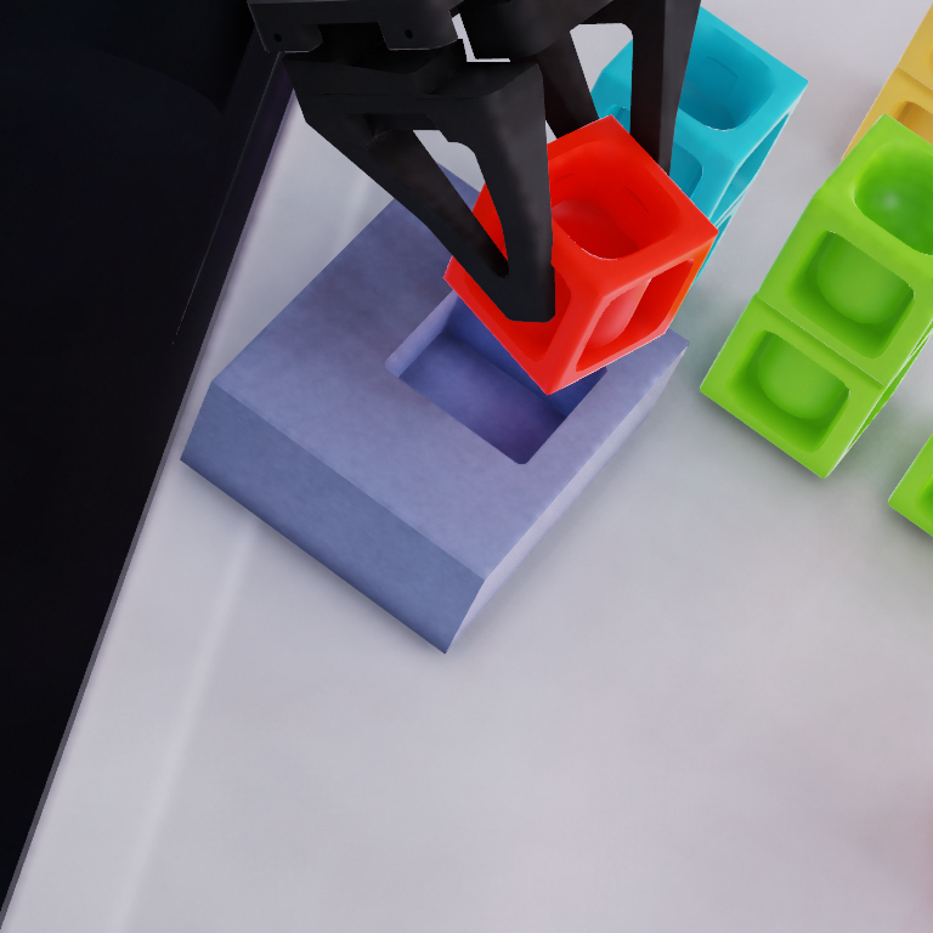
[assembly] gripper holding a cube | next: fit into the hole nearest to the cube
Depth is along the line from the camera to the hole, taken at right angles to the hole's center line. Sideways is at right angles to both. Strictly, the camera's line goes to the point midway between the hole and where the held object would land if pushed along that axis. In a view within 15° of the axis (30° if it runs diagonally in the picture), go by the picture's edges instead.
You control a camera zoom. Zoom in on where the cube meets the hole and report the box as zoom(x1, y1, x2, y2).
zoom(360, 40, 860, 540)
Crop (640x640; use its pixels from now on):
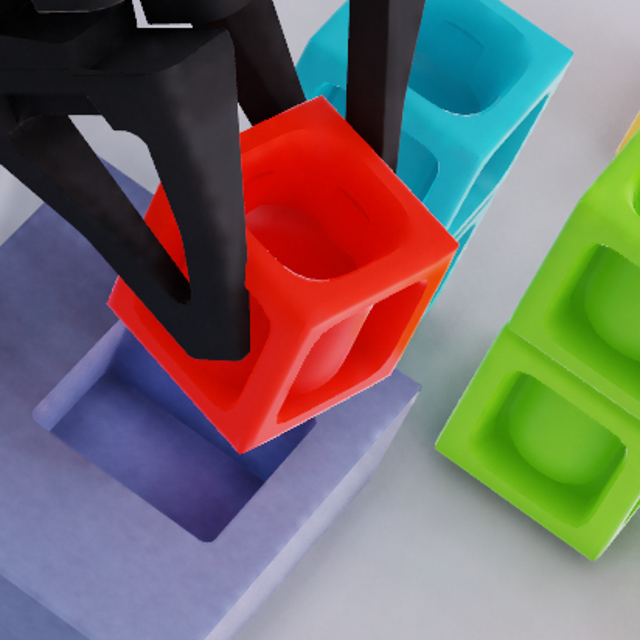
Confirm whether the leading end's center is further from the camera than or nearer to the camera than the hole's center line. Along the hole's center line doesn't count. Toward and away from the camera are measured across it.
further
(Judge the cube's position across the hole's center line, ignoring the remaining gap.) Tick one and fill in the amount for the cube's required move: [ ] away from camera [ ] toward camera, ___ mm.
Toward camera, 6 mm
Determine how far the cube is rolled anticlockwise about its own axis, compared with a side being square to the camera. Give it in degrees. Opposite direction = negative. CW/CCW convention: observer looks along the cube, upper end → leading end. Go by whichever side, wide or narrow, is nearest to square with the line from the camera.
-29
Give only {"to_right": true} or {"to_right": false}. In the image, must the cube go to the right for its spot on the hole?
{"to_right": false}
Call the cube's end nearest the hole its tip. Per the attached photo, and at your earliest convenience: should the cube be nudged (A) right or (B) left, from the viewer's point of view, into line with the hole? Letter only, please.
B
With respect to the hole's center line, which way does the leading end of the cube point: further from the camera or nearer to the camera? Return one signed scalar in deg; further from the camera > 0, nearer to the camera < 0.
0
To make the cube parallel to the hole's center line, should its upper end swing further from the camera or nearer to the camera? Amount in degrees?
0 degrees
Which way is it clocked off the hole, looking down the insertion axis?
Clockwise
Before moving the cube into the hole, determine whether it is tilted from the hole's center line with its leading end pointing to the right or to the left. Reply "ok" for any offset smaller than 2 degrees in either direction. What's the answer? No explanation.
ok
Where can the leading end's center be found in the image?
[248, 341]
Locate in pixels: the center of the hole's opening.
[175, 417]
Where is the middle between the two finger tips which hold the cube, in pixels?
[291, 302]
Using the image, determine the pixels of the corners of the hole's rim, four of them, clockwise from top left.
[144, 293], [320, 419], [208, 546], [27, 415]
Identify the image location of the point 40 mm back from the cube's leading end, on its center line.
[308, 218]
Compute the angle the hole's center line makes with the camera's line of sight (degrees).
42 degrees
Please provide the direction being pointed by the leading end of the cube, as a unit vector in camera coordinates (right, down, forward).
[-0.28, 0.57, 0.77]
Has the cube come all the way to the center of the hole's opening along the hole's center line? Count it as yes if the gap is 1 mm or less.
no
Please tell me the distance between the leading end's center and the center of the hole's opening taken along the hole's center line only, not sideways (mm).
24 mm
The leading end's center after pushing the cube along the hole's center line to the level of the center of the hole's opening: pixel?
[212, 411]
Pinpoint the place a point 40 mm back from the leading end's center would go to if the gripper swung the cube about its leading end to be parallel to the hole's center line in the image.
[311, 218]
